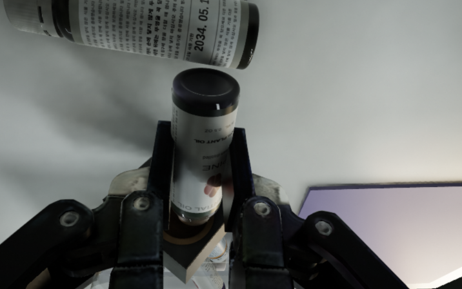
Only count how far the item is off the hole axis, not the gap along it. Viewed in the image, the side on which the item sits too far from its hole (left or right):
Right

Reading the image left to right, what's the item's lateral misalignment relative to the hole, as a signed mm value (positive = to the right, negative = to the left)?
+5.0 mm

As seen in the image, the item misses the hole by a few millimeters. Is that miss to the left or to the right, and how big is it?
To the right, 5.0 mm

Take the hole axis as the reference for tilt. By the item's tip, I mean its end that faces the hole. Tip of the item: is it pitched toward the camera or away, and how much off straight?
Toward, 15°

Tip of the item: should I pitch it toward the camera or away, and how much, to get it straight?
Away, 15°

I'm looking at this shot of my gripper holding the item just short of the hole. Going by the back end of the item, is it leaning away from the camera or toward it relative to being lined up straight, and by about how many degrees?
Away from the camera, 15°
